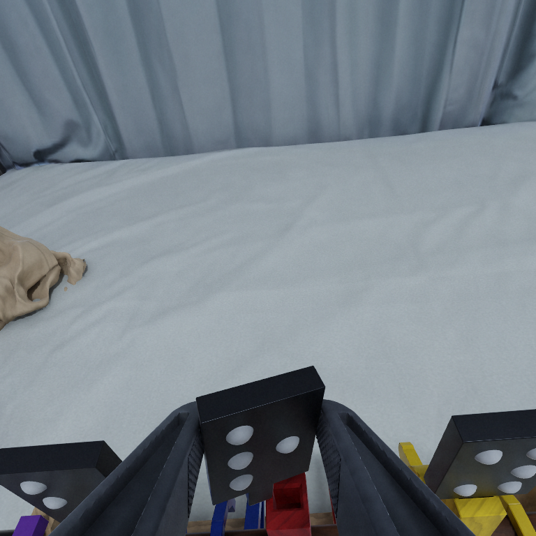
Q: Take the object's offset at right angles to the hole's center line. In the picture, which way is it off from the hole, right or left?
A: left
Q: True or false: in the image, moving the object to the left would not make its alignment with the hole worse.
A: False
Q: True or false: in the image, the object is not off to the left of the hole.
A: False
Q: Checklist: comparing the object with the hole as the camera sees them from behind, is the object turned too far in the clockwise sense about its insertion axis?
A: No
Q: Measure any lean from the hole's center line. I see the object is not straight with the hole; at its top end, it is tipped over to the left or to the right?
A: It is tipped to the right.
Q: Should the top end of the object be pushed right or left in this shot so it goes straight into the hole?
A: Left.
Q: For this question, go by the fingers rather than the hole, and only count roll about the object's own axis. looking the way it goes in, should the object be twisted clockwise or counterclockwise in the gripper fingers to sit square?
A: clockwise
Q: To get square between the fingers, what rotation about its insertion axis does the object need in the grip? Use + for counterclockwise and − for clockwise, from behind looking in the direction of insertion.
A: -19°
